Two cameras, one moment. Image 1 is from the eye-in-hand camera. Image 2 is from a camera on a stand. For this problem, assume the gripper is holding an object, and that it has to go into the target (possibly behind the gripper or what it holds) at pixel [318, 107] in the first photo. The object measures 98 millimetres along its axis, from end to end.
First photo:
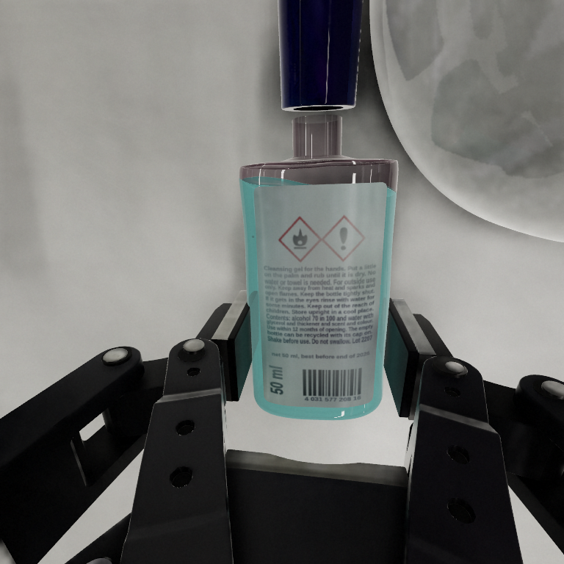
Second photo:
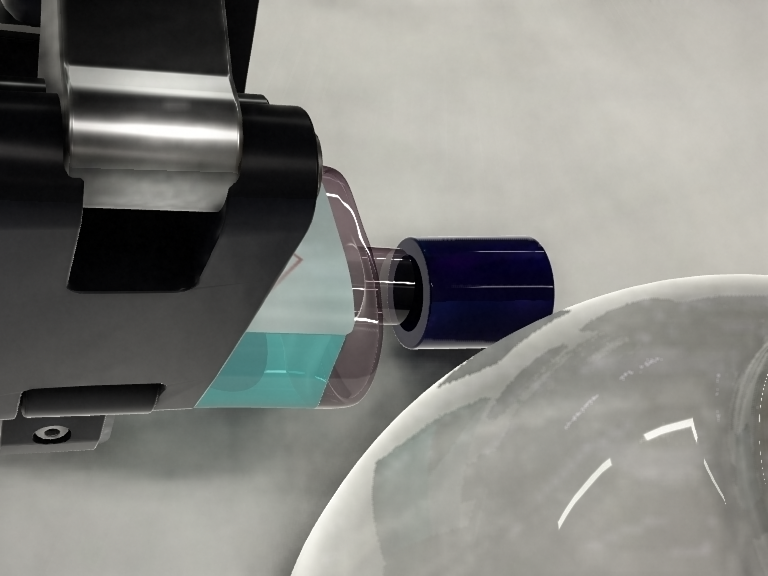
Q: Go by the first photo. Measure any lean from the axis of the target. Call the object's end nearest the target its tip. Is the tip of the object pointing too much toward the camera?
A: No
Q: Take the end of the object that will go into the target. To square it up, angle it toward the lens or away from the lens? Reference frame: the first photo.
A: Toward the lens
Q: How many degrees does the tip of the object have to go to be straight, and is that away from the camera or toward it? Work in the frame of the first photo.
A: 5°, toward the camera
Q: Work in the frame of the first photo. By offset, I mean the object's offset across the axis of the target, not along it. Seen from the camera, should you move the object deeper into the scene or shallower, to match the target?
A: Deeper
